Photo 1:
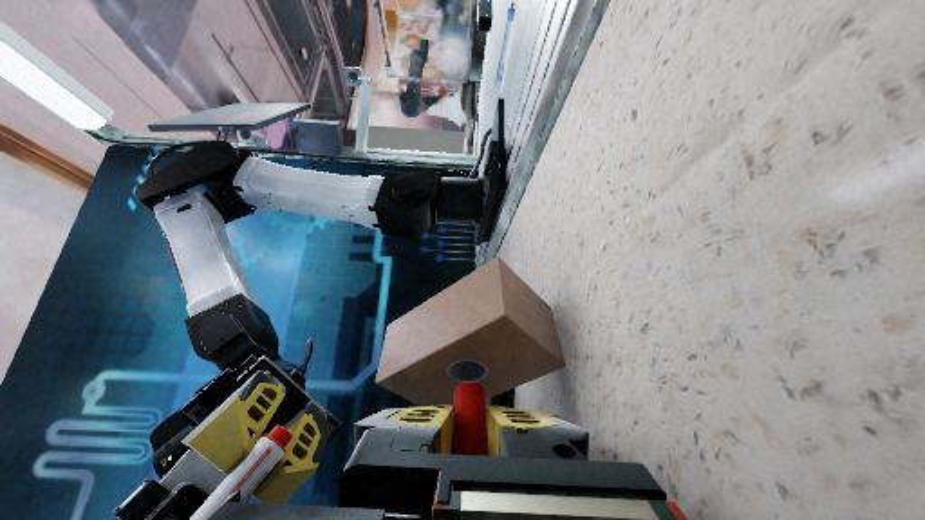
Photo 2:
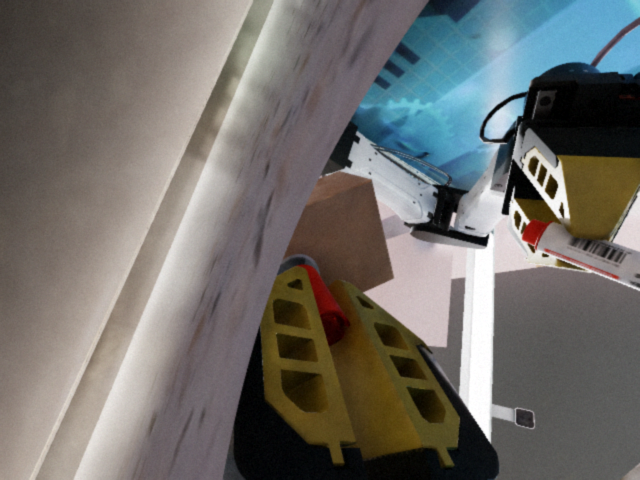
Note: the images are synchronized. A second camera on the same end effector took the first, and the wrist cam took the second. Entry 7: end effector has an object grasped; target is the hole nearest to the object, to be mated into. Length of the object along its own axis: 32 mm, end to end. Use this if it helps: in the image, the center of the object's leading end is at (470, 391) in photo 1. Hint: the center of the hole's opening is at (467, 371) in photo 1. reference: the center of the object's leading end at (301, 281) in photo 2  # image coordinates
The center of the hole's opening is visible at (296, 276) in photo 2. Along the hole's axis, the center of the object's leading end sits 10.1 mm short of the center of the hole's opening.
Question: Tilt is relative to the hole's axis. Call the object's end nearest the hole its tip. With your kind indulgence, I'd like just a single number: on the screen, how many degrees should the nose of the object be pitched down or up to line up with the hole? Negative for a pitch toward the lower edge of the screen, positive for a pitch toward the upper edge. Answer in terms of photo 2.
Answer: -5°
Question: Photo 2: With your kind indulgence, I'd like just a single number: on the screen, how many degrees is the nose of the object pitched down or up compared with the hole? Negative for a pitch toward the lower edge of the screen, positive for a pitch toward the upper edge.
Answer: +5°
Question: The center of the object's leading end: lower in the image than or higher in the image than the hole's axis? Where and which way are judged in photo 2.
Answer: higher
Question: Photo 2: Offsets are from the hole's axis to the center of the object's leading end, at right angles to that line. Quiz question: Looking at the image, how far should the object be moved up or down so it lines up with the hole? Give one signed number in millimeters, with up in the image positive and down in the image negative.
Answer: -2 mm
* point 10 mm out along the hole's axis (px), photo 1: (467, 389)
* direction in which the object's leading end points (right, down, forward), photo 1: [0.04, -0.57, 0.82]
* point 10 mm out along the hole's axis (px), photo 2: (302, 285)
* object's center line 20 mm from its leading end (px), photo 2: (314, 308)
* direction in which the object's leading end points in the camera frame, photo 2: [-0.30, -0.38, 0.88]
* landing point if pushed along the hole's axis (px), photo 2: (295, 271)
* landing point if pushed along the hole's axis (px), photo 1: (470, 373)
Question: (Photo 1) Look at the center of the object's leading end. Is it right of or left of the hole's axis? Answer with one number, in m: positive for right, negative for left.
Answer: +0.002
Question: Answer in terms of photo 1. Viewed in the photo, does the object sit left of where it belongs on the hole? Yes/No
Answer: No
